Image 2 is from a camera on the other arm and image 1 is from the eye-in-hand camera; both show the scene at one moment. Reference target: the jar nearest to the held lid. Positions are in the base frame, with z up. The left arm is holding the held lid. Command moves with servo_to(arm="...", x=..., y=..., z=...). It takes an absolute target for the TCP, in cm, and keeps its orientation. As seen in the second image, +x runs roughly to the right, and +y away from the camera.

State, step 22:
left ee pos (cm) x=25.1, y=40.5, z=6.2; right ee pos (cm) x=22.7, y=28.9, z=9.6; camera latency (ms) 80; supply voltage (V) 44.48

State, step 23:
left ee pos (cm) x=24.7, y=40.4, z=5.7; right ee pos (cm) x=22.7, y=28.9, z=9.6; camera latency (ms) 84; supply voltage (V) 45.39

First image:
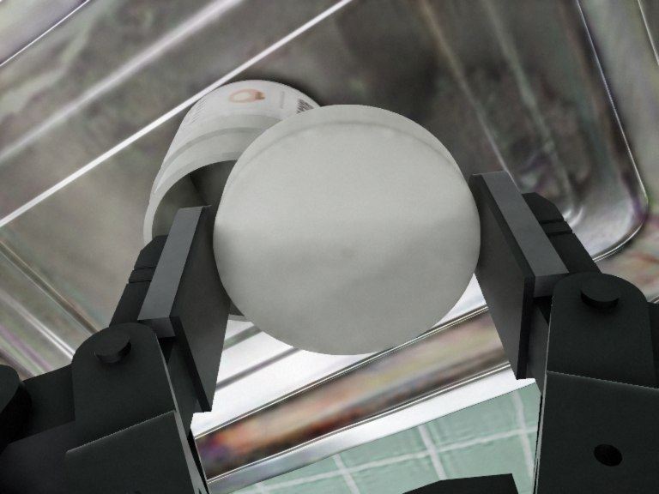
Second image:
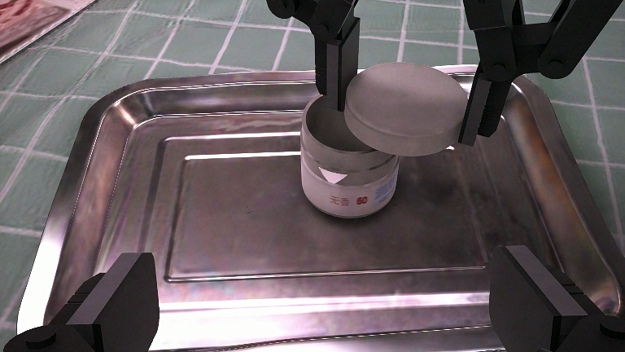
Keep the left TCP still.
servo_to(arm="left", x=24.7, y=40.4, z=5.7)
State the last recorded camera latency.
84 ms
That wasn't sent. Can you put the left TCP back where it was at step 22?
servo_to(arm="left", x=25.1, y=40.5, z=6.2)
